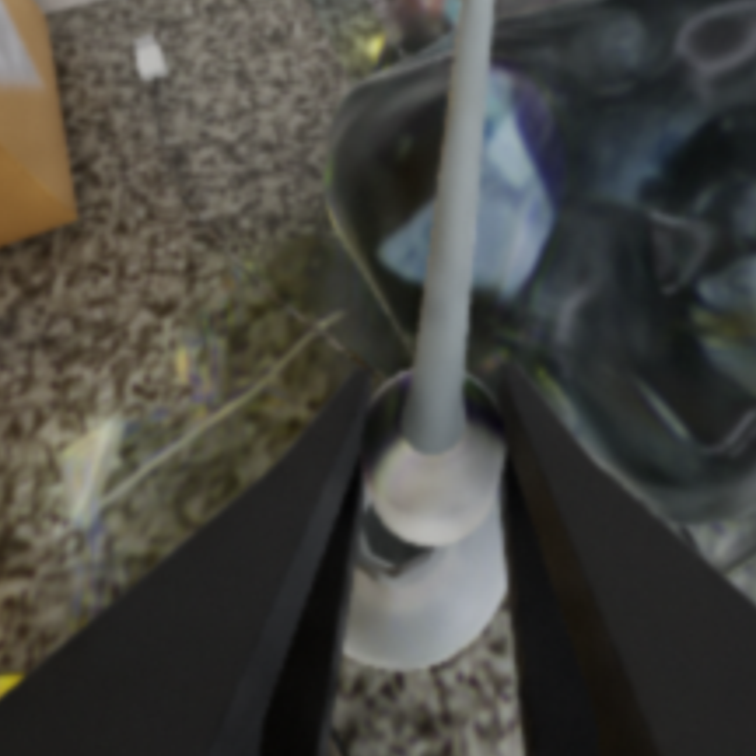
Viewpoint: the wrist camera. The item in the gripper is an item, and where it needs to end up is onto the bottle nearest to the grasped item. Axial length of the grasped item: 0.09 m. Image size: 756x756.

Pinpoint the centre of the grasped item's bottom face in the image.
[433, 471]
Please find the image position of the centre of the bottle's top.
[394, 519]
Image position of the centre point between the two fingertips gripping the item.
[434, 391]
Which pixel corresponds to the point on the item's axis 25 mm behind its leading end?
[433, 417]
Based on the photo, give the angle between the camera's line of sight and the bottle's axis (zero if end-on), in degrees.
5
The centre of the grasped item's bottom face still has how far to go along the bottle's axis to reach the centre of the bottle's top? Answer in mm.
Unclear when looking along the axis: probably 6 to 21 mm. A look from the side would help.
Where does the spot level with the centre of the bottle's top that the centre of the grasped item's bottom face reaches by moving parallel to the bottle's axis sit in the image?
[433, 478]
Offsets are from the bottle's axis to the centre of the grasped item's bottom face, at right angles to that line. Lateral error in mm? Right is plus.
7.8 mm
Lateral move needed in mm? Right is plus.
-7.8 mm
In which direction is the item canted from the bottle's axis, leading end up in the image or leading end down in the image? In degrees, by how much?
11 degrees down
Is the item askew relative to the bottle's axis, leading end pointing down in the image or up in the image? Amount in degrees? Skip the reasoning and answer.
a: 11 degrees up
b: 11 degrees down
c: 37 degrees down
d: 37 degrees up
b
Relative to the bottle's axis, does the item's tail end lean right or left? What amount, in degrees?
0 degrees
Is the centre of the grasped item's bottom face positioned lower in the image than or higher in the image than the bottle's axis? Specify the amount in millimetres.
7.3 mm higher
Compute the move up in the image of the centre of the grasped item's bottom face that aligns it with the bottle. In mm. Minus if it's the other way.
-7.3
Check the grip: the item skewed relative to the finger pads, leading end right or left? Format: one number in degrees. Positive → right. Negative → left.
1
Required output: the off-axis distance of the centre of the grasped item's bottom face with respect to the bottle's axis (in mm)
10.7
